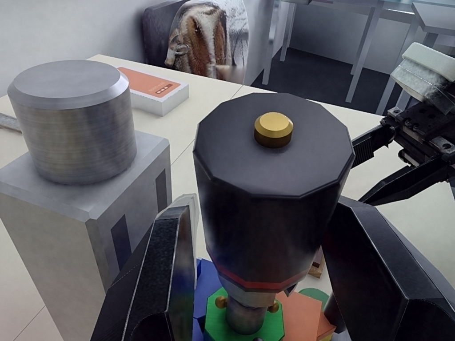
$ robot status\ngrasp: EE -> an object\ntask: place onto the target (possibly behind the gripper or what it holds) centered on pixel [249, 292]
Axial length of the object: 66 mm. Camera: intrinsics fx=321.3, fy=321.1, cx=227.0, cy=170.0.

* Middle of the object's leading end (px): [258, 264]
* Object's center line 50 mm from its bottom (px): [268, 172]
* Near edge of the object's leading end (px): [250, 306]
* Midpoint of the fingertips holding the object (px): [258, 193]
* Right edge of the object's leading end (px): [300, 274]
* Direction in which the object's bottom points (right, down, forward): [0.02, 0.67, 0.74]
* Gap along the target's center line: 7 mm
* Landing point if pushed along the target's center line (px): [255, 275]
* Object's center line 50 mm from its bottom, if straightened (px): [282, 149]

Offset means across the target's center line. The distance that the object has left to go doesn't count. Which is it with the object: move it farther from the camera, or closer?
Move it closer to the camera, 7 mm.

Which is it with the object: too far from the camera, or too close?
Too far from the camera, 7 mm.

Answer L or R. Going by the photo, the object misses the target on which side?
R

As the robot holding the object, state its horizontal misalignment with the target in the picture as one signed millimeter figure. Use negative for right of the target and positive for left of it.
-1 mm

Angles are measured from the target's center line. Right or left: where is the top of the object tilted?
left

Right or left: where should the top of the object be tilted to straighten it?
right

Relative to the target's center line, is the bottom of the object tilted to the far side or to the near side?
Far side

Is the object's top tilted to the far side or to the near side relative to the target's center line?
Near side
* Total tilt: 11 deg
